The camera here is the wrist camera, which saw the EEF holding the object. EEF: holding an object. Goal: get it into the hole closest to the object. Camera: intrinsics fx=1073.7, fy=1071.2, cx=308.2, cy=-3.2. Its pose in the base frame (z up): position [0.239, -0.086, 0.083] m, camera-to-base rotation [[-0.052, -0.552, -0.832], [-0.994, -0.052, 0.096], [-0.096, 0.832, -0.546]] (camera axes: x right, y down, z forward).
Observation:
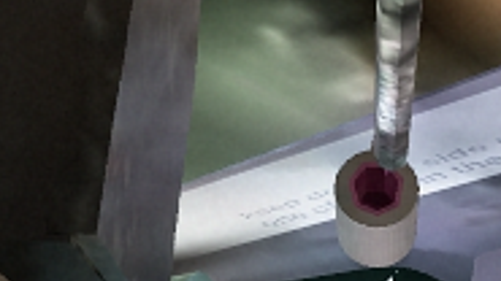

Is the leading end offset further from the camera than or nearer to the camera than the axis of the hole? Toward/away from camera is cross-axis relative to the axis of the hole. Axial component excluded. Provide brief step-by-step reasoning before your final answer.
Leading end at (391, 155), hole at (376, 187)
Gap along the axis ≈ 11.0 mm
Pushed straight in, it lands at (390, 180)
Its miss has a component of 7.9 px further from the camera
Scale that way ≈ 4.78 px/mm
Offset = 7.9 / 4.78 = 1.7 mm
Answer: further
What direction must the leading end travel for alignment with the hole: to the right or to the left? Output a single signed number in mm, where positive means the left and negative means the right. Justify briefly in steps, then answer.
Leading end at (391, 155), hole at (376, 187)
Gap along the axis ≈ 11.0 mm
Pushed straight in, it lands at (390, 180)
Its miss has a component of 13.9 px to the right
Scale that way ≈ 5.17 px/mm
Offset = 13.9 / 5.17 = 2.7 mm
Answer: +2.7
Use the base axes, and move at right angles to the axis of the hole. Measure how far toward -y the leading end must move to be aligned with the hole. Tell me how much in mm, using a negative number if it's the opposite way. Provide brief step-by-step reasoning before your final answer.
Move to the right ≈ -2.7 mm, along [0.00, -1.00, -0.04]
Move further from the camera ≈ -1.6 mm, along [0.00, 0.04, -1.00]
y: -2.7 × -1.0 + -1.6 × 0.04 = 2.6 mm
Answer: -2.6
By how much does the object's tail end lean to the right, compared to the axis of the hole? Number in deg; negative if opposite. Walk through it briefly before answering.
Leading end at (391, 155)
30 mm back along its center line: (395, 74)
If it were straight, that would be at (393, 76)
The difference has a component of 2.2 px to the right
At about 6.17 px/mm, that's 2.2 / 6.17 = 0.4 mm
Its tail end leans asin(0.4 / 30) = 1° that way, so its leading end points to the left
Answer: +1
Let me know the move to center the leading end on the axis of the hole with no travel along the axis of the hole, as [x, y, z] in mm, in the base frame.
[0.0, 2.6, 1.8]
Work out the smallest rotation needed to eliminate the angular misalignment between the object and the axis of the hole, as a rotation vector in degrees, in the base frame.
[0, -1, 1]
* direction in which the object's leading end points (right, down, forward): [0.04, 0.56, 0.83]
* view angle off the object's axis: 26°
